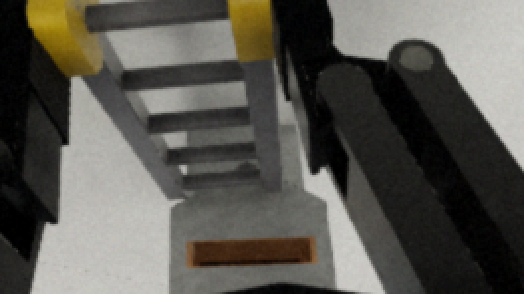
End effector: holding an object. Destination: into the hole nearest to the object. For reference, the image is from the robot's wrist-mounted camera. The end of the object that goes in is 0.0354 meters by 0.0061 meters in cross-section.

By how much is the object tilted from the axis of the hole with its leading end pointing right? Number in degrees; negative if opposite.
4.1
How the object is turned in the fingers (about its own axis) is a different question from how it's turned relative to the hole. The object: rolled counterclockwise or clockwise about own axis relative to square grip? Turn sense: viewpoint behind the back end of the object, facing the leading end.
Clockwise
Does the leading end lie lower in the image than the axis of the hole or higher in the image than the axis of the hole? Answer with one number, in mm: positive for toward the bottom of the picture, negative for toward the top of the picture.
-17.3
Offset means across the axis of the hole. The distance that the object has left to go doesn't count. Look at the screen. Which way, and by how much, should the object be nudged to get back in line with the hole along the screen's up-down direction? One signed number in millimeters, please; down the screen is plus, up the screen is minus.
+17.3 mm
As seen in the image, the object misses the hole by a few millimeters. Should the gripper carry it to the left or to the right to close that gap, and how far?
To the right, 6.9 mm
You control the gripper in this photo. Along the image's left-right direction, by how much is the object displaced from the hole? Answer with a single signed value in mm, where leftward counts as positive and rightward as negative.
+6.9 mm
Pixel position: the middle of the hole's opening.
[250, 252]
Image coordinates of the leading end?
[227, 192]
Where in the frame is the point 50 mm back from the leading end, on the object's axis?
[206, 138]
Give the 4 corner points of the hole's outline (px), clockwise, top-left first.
[191, 242], [309, 238], [311, 262], [191, 266]
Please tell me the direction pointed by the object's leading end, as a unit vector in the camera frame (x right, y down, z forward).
[0.12, 0.51, 0.85]
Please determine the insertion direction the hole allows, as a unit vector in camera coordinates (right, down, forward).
[0.05, 0.51, 0.86]
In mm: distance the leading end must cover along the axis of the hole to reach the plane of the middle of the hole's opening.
Unclear when looking along the axis: roughly 0 to 18 mm. A side view would settle it.
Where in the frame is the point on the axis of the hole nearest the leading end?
[250, 250]
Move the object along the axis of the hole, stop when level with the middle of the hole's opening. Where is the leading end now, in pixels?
[227, 195]
